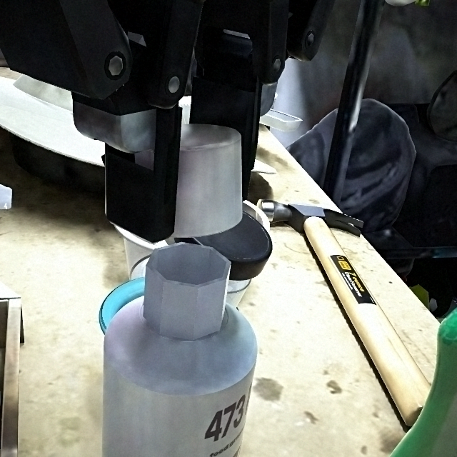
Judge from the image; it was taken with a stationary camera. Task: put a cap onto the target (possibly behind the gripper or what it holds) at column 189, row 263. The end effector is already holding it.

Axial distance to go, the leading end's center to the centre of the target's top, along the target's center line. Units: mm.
15 mm
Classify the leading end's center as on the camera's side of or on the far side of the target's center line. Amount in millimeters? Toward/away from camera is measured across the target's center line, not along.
far side, 2 mm
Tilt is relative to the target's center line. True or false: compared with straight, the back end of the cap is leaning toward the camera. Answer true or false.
false
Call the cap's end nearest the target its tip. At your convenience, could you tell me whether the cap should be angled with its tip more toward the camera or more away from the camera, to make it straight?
Away
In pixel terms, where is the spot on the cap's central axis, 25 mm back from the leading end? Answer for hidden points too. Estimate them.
(184, 136)
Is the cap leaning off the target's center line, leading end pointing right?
yes
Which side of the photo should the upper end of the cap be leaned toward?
The right.
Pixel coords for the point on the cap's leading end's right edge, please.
(242, 216)
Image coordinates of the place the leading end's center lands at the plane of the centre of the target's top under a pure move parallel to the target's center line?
(185, 260)
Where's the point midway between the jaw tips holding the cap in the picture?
(180, 213)
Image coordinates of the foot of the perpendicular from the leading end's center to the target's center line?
(193, 220)
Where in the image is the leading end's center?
(188, 217)
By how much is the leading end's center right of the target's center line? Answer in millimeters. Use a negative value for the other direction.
-1
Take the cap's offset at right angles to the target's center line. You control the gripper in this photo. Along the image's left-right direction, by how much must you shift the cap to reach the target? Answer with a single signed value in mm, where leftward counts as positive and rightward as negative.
-1 mm
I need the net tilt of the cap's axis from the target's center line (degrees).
9.8°
